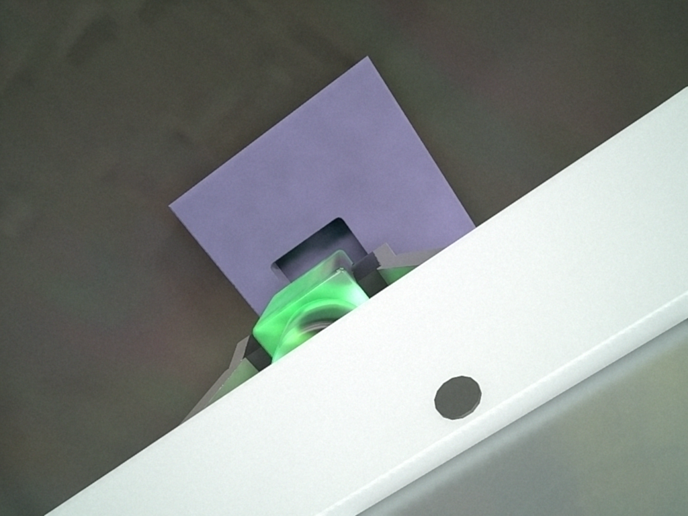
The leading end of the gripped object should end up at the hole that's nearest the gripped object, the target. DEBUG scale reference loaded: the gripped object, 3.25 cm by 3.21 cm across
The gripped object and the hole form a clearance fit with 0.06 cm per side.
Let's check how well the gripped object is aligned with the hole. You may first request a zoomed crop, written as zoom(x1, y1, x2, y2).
zoom(200, 150, 470, 420)
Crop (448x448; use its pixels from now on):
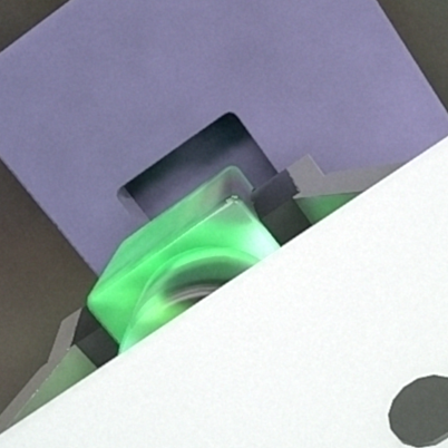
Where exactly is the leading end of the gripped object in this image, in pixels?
(218, 259)
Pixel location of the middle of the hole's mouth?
(215, 208)
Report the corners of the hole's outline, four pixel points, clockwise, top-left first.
(112, 192), (231, 106), (314, 222), (199, 303)
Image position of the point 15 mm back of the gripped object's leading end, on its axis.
(217, 281)
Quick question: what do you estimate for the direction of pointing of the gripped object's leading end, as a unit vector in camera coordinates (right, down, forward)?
[-0.02, -0.18, 0.98]
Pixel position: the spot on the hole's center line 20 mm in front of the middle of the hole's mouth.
(217, 232)
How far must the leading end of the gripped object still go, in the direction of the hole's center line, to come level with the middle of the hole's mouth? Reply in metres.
Unclear when looking along the axis: roughly 0.0000 to 0.0140 m. A look from the side would settle it.
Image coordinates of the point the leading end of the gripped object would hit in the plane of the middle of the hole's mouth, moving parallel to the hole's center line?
(217, 250)
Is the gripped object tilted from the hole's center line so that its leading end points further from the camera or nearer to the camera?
Further
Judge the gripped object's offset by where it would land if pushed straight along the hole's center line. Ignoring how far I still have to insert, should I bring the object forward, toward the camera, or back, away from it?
I should bring it forward.
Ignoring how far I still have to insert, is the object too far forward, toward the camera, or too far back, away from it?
It's too far back.
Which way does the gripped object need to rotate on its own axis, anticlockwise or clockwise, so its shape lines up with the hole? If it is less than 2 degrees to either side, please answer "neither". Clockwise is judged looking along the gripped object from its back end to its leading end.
neither
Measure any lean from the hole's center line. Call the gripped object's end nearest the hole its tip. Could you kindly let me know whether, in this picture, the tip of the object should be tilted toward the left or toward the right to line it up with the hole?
The tip should be tilted toward the left.
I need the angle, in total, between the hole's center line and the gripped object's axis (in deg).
3 degrees
